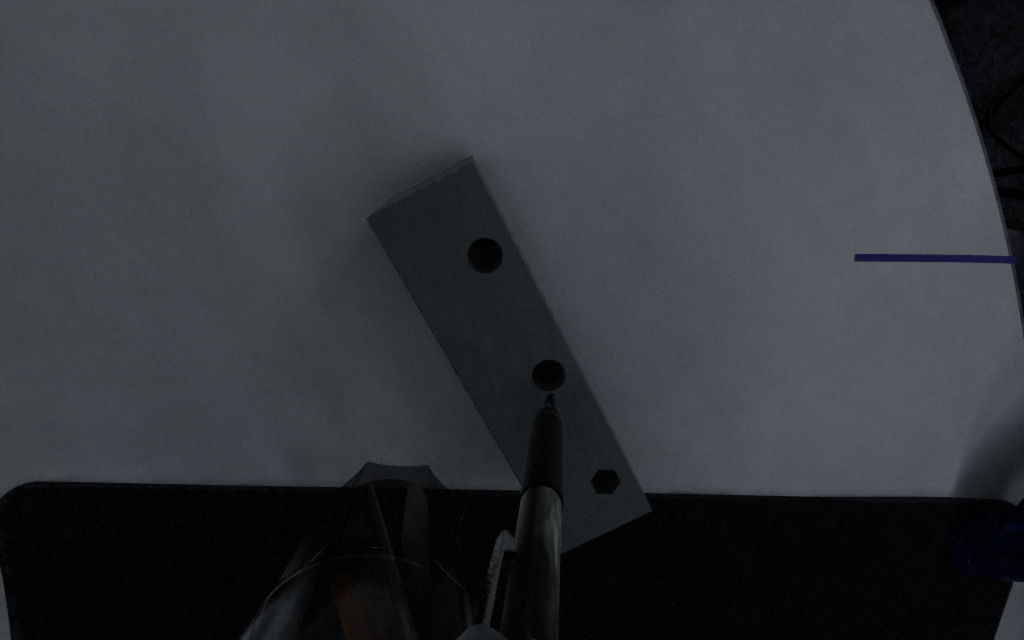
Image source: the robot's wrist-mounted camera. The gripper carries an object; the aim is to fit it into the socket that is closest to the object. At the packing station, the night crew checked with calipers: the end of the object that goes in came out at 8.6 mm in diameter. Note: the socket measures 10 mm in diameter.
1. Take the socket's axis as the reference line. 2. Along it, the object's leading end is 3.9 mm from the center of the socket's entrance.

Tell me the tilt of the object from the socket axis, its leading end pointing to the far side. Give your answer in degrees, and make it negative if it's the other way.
8

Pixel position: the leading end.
(550, 396)

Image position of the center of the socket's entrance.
(548, 375)

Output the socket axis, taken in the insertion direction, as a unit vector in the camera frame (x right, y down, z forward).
[-0.06, -0.28, 0.96]

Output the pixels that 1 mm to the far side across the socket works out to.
3.1

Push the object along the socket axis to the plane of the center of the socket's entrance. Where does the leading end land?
(549, 391)

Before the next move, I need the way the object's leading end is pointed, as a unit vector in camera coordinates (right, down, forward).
[0.09, -0.19, 0.98]

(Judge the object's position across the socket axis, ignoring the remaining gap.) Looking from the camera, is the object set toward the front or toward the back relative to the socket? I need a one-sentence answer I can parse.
It is set toward the back.

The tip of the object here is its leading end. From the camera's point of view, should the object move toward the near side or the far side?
Toward the near side.

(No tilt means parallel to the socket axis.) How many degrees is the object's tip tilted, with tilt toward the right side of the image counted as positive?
6°
